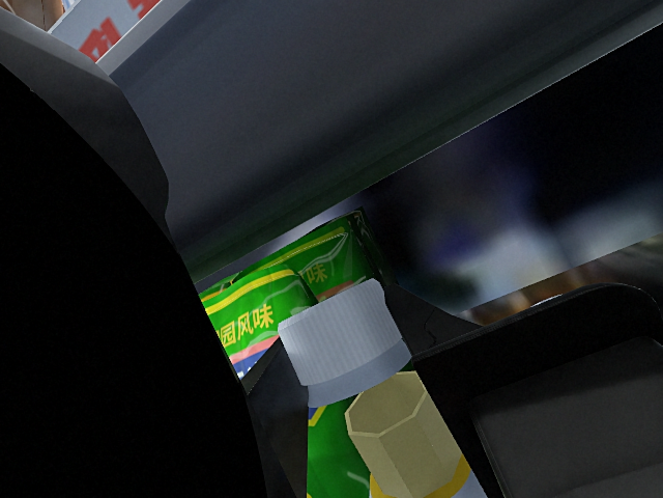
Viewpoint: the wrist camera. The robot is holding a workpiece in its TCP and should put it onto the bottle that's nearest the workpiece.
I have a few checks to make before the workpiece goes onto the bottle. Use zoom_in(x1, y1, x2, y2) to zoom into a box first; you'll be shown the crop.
zoom_in(270, 278, 490, 498)
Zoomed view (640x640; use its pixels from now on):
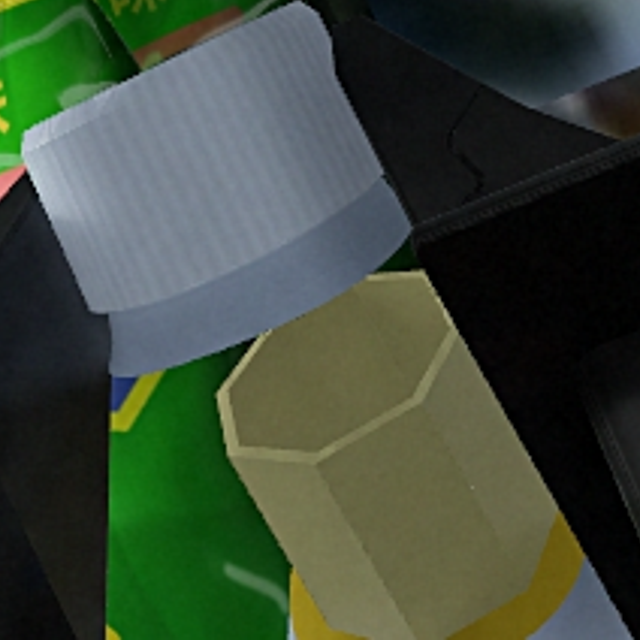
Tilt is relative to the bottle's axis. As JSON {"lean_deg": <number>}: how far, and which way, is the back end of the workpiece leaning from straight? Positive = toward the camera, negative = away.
{"lean_deg": -13}
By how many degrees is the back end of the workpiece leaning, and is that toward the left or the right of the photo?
5°, toward the right.
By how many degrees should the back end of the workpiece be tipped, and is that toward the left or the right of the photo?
5°, toward the left.
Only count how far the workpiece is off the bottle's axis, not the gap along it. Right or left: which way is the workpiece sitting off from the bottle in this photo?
left
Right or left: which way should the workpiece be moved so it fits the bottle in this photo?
right
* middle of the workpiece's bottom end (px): (265, 284)
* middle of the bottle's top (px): (335, 357)
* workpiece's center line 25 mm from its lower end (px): (168, 76)
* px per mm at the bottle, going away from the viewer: 4.9
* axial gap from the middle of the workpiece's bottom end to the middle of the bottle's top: 11.2 mm
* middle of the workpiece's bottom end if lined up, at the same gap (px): (286, 273)
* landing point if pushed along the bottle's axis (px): (313, 368)
